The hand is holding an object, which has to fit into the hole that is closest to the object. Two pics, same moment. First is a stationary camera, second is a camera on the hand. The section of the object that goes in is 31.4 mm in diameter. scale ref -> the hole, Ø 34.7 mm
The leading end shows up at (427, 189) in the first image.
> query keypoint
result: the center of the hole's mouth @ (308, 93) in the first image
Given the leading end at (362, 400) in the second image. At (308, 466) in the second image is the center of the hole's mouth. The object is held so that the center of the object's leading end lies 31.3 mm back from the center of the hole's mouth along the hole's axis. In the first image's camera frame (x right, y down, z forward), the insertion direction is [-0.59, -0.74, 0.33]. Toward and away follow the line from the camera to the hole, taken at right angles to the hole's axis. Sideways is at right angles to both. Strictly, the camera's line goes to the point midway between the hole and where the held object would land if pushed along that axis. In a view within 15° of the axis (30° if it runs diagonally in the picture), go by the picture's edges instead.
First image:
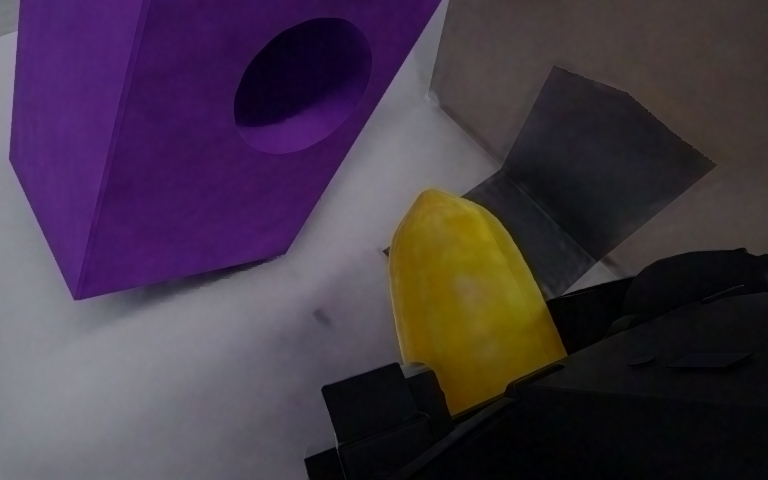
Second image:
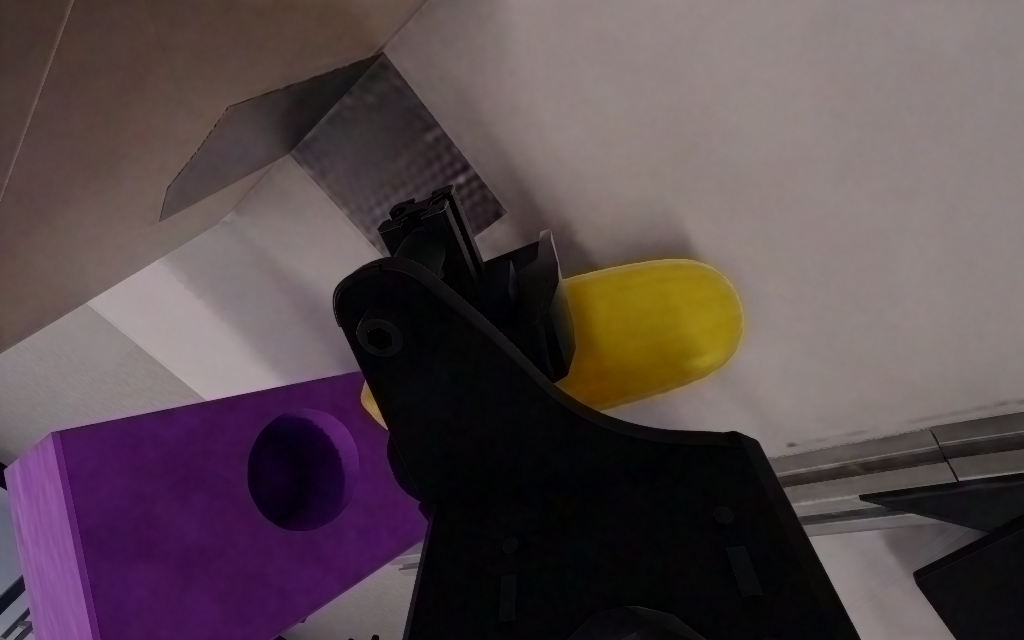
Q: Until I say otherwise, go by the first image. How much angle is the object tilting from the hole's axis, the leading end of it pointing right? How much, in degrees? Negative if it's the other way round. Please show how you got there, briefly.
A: Leading end at (427, 189)
30 mm back along its center line: (470, 324)
If it were straight, that would be at (523, 297)
The difference has a component of 58.0 px left
At about 4.97 px/mm, that's 58.0 / 4.97 = 11.7 mm
Its rear end leans asin(11.7 / 30) = 23° that way, so its leading end points right
Final answer: 23
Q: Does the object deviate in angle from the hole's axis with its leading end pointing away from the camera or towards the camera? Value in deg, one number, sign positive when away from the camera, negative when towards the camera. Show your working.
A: If it were straight, the object would be seen about 70° from end-on
It's seen about 78° from end-on
Its rear end leans 78 - 70 = 8° away from the camera, so its leading end points towards the camera
Final answer: -8
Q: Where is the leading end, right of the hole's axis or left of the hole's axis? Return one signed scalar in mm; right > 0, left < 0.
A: 5.6
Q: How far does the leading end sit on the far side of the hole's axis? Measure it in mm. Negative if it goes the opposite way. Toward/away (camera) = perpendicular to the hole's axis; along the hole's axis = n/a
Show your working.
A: The first image: leading end at (427, 189), hole at (308, 93)
The second image: leading end at (362, 400), hole at (308, 466)
Let g be the gap along the axis, d the offset away from the first image's camera, and s the offset to the right in the first image
s ≈ 5.6 mm
In the first image it looks 31.0 mm out along the axis: 0.77 g + 0.63 d - 0.02 s = 31.0
In the second image it looks -12.3 mm across the axis (down is positive): -0.91 d - 0.42 s = -12.3
Solving: g = 31.5 mm, d = 10.9 mm
Final answer: 10.9
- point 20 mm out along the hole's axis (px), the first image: (360, 154)
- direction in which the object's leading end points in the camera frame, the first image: [-0.29, -0.95, 0.14]
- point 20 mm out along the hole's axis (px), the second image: (349, 454)
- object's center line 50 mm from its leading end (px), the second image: (547, 352)
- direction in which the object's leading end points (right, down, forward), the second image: [-0.95, 0.26, 0.16]
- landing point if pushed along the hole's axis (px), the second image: (298, 426)
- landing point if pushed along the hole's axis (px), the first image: (346, 99)
